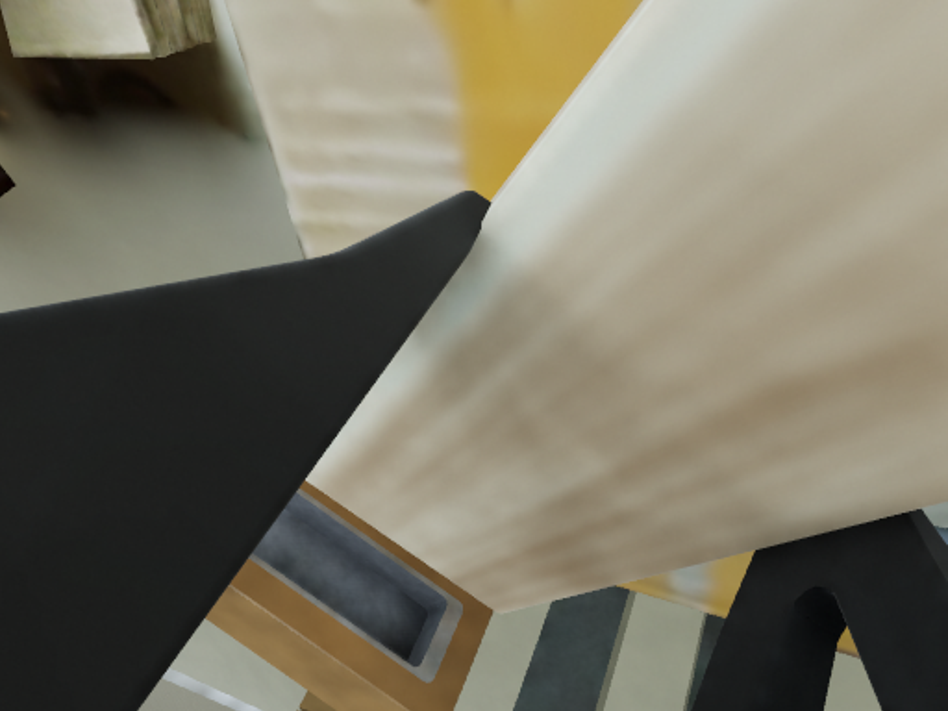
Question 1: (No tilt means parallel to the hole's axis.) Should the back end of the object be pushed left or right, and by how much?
Right, 6°

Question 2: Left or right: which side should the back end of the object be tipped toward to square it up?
Right

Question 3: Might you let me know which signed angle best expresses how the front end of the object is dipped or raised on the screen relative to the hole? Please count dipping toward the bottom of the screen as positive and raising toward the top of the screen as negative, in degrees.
-8°

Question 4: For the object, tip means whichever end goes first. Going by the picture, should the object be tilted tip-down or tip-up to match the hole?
tip-down
